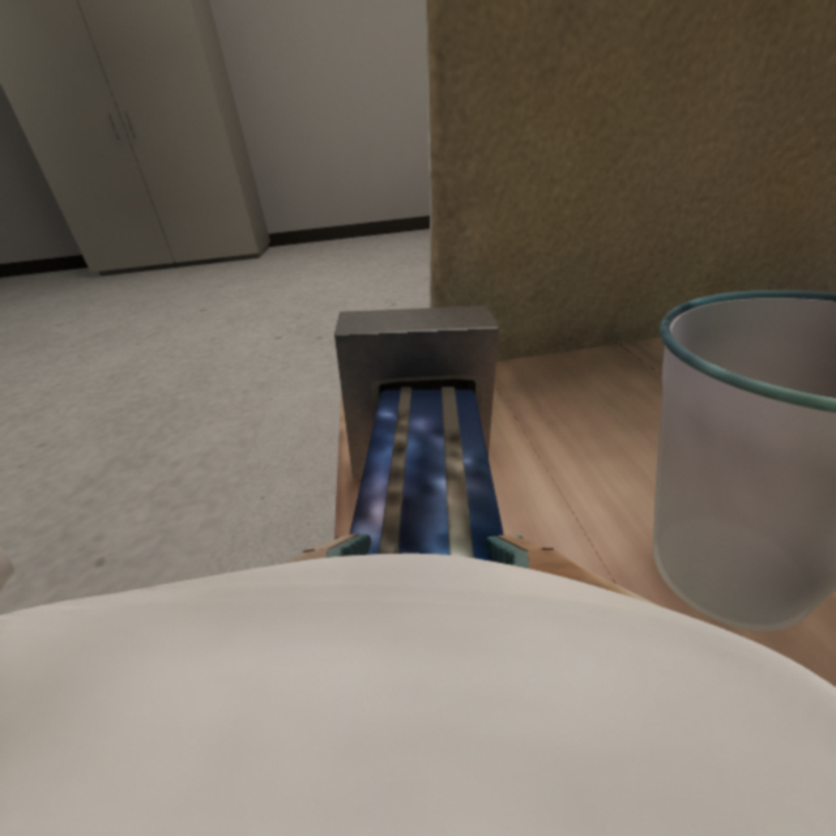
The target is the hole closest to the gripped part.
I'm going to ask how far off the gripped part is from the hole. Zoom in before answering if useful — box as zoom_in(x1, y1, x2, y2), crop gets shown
zoom_in(220, 340, 540, 660)
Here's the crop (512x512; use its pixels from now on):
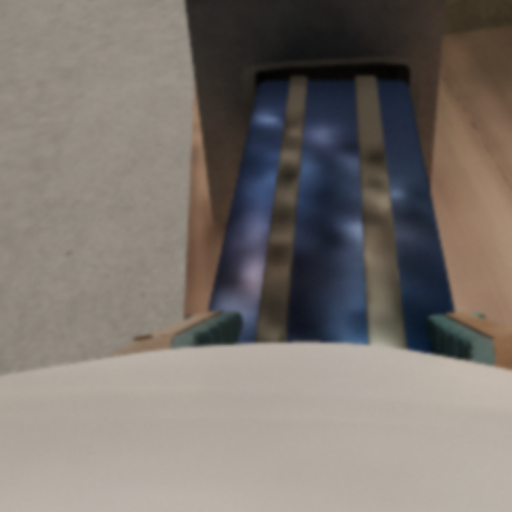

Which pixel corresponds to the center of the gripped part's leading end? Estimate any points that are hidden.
(333,113)

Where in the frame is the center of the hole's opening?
(332,106)

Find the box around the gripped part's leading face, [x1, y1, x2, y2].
[259, 74, 407, 150]

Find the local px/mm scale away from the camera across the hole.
2.2

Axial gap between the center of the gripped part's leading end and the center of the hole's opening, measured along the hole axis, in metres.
0.0047 m

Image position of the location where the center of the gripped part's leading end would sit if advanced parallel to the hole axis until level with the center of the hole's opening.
(332,107)

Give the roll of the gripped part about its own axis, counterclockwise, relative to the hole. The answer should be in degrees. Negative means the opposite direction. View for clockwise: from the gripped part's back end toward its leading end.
0

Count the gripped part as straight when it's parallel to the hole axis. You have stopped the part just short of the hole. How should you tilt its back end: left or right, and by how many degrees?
Right, 5°

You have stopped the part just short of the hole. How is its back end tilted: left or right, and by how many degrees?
Left, 5°

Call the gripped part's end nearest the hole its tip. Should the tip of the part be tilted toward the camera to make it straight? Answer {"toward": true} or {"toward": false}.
{"toward": true}
